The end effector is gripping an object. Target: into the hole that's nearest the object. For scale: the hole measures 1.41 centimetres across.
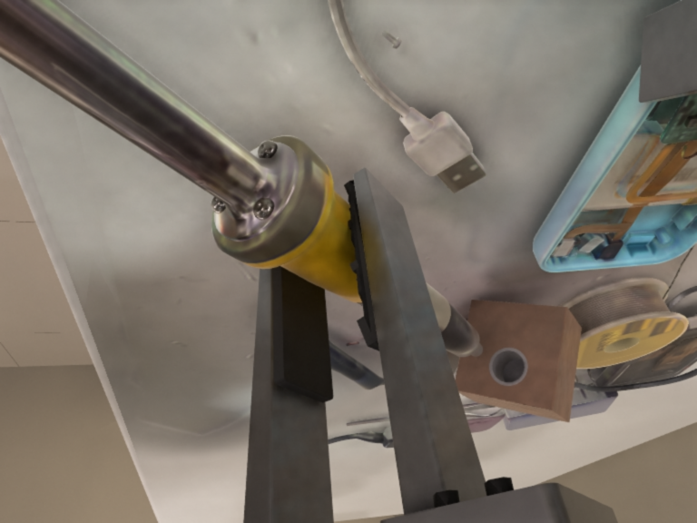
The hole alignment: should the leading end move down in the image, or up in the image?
down

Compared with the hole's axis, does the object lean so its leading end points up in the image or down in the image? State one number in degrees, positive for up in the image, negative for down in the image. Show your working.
Leading end at [476, 349]
50 mm back along its center line: [421, 310]
If it were straight, that would be at [423, 310]
The difference has a component of 0.1 px down in the image
At about 2.64 px/mm, that's 0.1 / 2.64 = 0.0 mm
Its back end leans asin(0.0 / 50) = 0° that way
Answer: 0

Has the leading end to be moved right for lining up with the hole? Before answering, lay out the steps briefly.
Leading end at [476, 349], hole at [508, 366]
Gap along the axis ≈ 17.7 mm
Pushed straight in, it lands at [490, 360]
Its miss has a component of 16.3 px left
Scale that way ≈ 2.23 px/mm
Offset = 16.3 / 2.23 = 7.3 mm
Answer: yes

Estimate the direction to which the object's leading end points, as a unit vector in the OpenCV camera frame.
[0.57, 0.40, 0.72]
